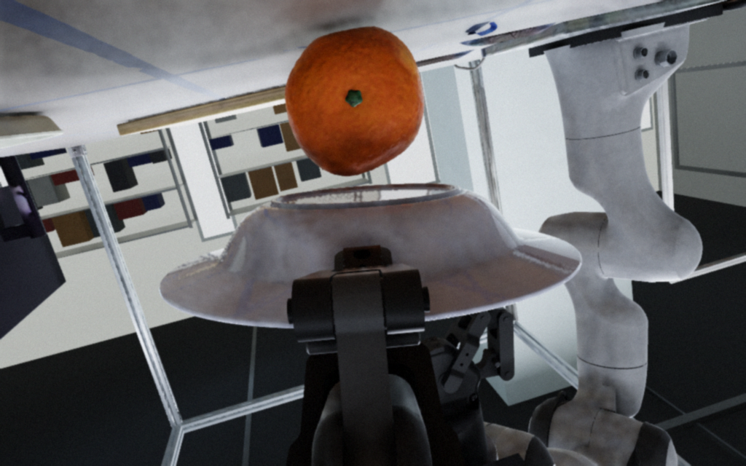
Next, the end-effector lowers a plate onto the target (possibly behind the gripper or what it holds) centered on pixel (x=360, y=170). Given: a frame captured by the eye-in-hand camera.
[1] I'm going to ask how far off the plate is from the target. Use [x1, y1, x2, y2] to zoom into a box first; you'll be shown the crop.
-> [170, 10, 500, 340]
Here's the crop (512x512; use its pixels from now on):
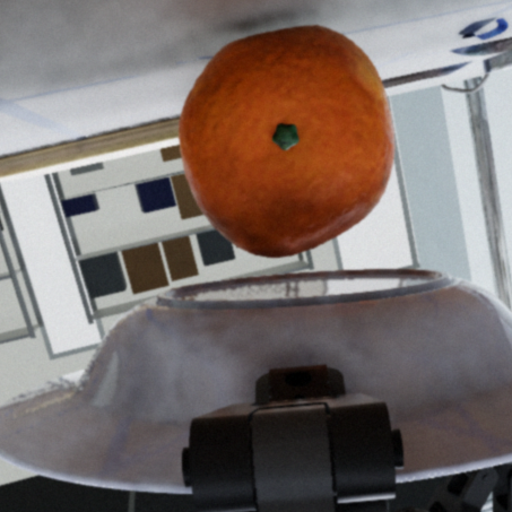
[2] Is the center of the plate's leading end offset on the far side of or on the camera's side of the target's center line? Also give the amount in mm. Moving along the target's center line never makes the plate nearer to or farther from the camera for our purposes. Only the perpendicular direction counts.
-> Hard to tell from this view: somewhere between 9.0 mm to the camera's side and 4.0 mm to the far side. I'd look again from closer, or from another side.
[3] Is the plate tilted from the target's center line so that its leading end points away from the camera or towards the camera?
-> away
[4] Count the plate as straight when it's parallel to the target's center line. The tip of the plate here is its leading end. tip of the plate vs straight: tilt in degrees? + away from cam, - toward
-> +5°
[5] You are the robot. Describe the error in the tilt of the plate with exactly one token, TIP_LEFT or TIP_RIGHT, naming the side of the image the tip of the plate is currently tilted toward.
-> TIP_RIGHT
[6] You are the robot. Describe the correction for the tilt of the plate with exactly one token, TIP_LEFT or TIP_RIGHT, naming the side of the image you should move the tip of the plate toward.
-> TIP_LEFT
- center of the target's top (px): (295, 248)
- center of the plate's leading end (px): (303, 282)
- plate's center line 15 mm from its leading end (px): (306, 324)
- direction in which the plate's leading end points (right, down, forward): [-0.07, -0.98, -0.17]
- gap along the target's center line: 11.6 mm
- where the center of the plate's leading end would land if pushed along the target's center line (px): (296, 250)
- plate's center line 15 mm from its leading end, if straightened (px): (312, 322)
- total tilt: 10°
